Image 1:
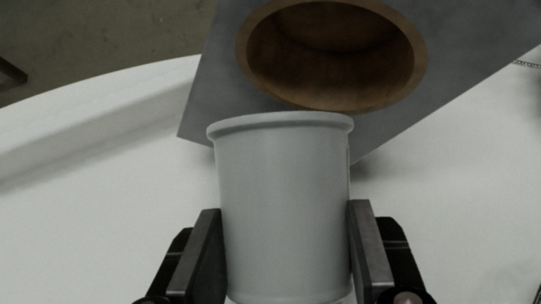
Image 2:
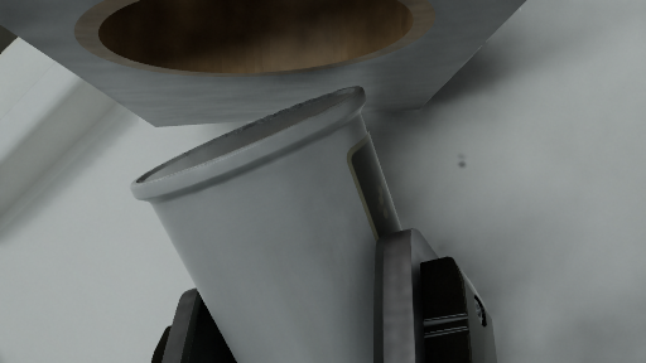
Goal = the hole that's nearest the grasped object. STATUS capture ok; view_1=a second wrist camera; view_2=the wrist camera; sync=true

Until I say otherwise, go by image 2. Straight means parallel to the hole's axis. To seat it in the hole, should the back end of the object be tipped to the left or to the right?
left
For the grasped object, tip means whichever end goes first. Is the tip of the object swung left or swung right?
It's swung left.
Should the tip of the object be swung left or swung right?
It should be swung right.
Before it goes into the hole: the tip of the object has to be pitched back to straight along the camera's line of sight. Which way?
Away from the lens
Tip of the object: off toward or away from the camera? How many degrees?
Toward, 13°
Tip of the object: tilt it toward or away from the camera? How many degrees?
Away, 13°
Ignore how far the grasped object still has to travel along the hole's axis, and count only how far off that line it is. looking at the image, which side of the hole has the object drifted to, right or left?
left
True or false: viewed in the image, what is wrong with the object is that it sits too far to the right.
False
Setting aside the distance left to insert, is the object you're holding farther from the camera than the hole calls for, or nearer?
Farther
